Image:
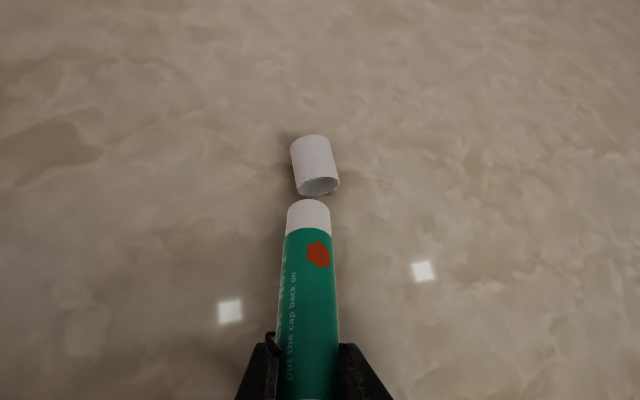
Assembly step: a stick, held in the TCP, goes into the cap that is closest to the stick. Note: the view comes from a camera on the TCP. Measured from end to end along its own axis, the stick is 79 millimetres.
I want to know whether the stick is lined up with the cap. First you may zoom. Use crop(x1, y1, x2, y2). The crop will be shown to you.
crop(200, 110, 490, 400)
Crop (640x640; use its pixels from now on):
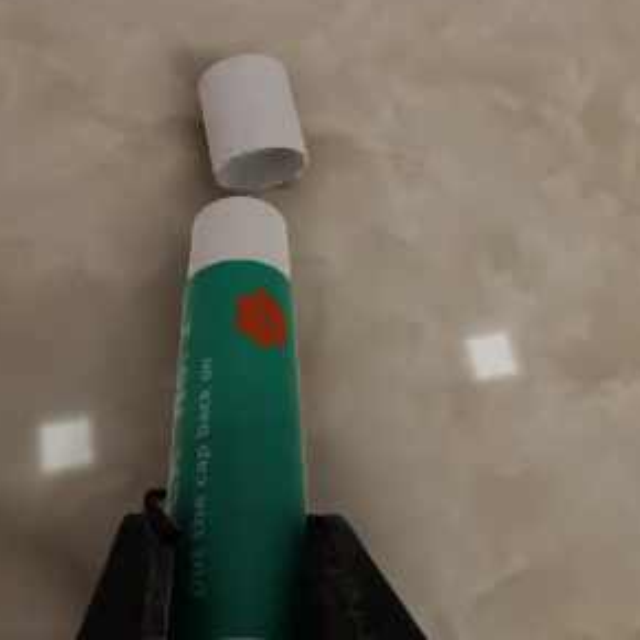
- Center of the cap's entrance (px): (261, 169)
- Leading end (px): (239, 228)
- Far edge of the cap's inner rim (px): (263, 186)
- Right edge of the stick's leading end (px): (285, 223)
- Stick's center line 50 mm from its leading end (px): (237, 493)
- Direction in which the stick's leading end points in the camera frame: [-0.02, -0.69, 0.72]
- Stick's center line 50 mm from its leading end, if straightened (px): (295, 510)
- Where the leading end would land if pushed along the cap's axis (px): (228, 169)

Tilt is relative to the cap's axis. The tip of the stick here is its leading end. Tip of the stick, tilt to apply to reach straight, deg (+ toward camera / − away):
25°

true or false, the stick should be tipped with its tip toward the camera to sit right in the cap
true

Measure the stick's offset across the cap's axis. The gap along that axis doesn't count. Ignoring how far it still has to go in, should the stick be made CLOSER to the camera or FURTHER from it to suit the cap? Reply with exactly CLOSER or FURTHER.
FURTHER

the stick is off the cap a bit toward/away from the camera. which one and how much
toward, 3.2 mm

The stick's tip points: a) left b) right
b

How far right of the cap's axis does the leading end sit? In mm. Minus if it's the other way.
-6.6
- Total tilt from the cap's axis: 26°
